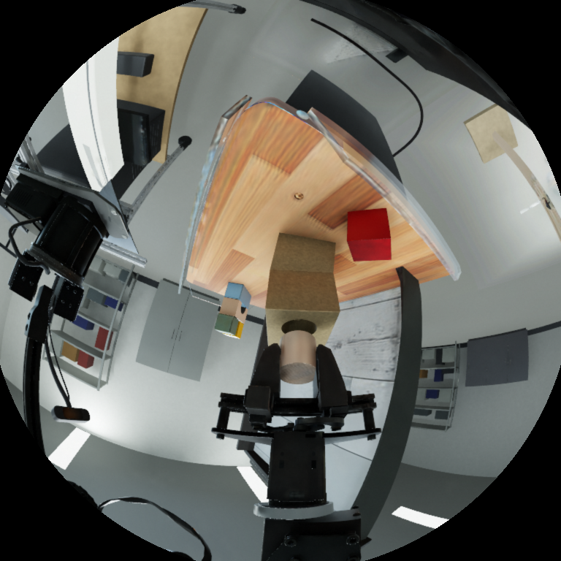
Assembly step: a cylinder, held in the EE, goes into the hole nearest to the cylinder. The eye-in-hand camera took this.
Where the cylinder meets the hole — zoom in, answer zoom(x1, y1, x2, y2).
zoom(250, 300, 360, 410)
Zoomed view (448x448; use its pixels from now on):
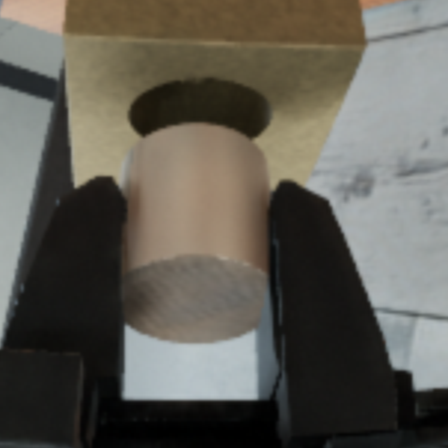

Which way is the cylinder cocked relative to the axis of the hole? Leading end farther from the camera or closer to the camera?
Farther

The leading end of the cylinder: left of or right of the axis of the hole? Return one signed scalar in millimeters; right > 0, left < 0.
-1

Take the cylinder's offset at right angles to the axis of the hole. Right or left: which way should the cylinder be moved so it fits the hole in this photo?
right
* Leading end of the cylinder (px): (194, 174)
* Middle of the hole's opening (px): (200, 117)
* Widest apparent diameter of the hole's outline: 144 px
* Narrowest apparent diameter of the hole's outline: 73 px
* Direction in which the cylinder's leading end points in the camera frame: [0.06, -0.51, 0.86]
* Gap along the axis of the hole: 14 mm
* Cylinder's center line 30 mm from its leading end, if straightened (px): (193, 322)
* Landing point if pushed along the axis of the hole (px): (194, 114)
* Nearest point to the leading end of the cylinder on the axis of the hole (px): (200, 177)
